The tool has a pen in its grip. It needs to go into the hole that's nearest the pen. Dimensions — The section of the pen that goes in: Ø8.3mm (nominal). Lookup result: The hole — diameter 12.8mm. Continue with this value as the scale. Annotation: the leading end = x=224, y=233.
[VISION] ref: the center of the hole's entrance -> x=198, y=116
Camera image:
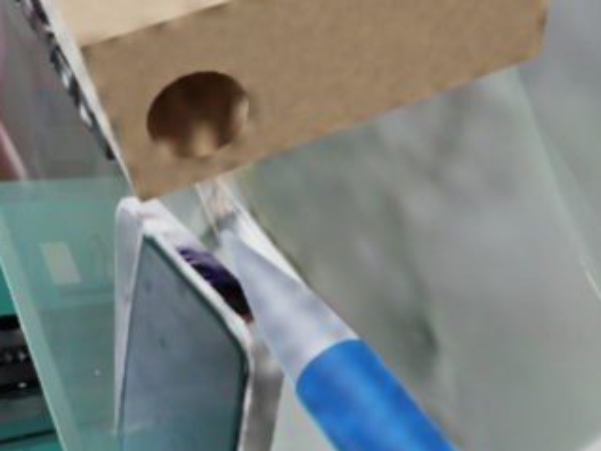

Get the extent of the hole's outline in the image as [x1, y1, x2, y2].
[146, 71, 248, 158]
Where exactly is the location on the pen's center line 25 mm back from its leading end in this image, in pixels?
x=351, y=395
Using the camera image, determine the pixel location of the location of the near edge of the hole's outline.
x=178, y=78
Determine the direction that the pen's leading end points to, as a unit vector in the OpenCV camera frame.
[-0.58, -0.67, 0.46]
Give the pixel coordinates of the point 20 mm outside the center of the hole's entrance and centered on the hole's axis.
x=266, y=232
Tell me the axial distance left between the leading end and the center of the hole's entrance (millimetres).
21.5 mm
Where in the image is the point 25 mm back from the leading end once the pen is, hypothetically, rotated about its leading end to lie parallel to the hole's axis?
x=329, y=422
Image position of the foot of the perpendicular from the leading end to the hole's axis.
x=272, y=241
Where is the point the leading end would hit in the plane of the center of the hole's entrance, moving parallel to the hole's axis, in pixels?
x=152, y=102
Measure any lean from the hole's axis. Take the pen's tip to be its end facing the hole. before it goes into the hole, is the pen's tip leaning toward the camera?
no
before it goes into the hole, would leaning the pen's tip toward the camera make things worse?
no
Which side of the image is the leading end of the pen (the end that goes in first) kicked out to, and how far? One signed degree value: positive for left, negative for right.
7°
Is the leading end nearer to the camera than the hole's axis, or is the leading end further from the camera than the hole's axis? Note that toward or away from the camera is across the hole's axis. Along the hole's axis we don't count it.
Nearer
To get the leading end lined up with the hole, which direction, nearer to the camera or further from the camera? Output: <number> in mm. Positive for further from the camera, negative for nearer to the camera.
5.0
